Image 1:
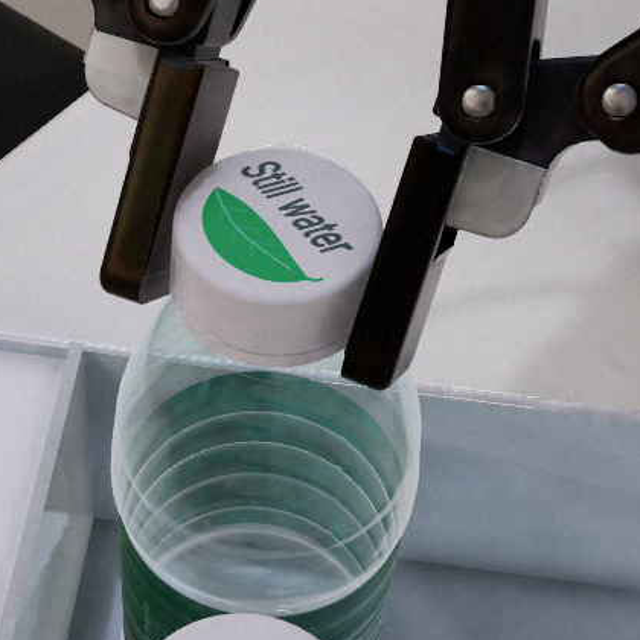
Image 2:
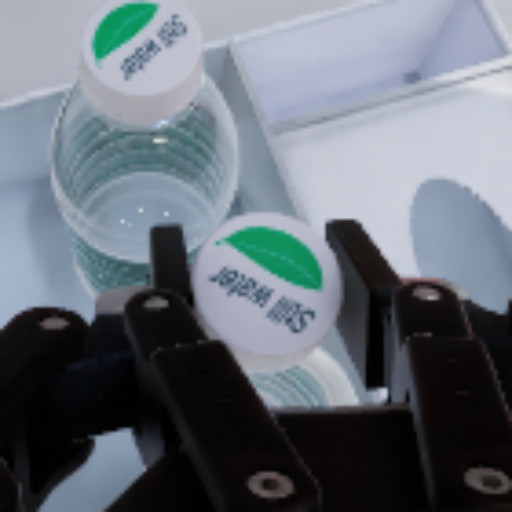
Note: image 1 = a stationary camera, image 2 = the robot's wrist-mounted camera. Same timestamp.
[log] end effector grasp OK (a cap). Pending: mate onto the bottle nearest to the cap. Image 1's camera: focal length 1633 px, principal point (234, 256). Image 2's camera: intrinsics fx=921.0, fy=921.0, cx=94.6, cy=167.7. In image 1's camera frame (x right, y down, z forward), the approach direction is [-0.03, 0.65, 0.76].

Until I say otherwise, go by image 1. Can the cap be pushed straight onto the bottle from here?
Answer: No. Shift the cap 0.8 mm right and 22.2 mm away from the camera. Then push it straight on.
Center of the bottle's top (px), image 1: (286, 194)
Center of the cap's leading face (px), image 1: (273, 285)
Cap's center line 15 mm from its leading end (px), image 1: (278, 221)
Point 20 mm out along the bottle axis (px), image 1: (293, 108)
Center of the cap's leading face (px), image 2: (257, 299)
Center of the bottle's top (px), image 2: (293, 397)
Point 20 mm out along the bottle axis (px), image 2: (309, 381)
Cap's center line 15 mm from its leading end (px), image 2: (267, 281)
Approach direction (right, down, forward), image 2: [0.04, 0.39, 0.92]
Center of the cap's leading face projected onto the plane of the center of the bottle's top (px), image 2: (256, 302)
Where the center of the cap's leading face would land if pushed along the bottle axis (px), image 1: (273, 296)
